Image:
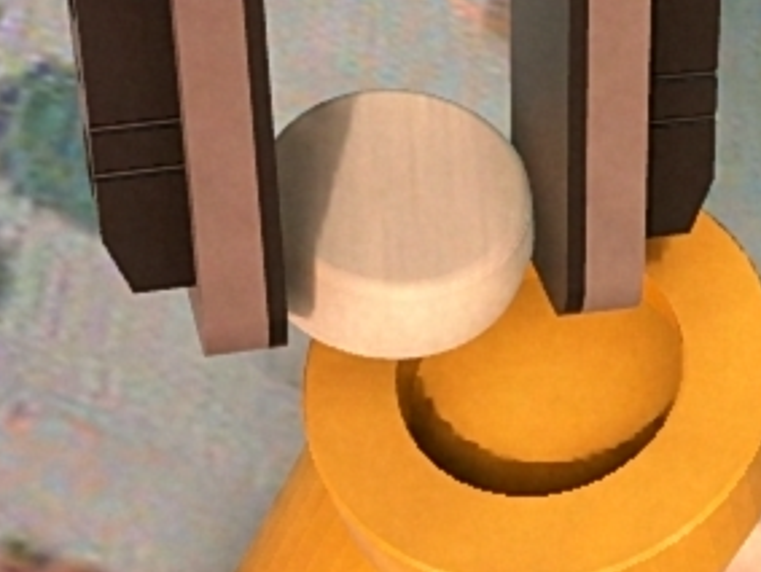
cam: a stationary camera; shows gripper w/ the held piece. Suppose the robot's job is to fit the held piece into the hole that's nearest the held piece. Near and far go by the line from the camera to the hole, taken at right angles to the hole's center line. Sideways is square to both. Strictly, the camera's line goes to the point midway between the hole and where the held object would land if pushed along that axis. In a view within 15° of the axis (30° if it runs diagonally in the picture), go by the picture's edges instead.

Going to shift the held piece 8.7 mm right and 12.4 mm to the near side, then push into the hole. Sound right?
No. Tilt the held piece's back end 16.3 degrees left and 2.3 degrees to the near side, pivoting on its leading end. Then make that move, and guide it straight in.
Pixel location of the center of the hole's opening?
[539, 365]
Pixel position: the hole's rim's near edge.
[587, 485]
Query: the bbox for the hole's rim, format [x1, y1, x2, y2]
[395, 241, 684, 496]
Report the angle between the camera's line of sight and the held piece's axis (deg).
38.2 degrees
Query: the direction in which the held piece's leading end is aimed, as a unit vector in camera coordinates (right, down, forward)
[-0.18, 0.60, 0.78]
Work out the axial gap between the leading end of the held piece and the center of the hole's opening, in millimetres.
5.6 mm
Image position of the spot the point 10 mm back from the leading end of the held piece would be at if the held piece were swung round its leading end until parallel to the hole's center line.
[365, 198]
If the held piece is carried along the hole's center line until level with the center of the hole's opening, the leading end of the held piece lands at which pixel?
[403, 289]
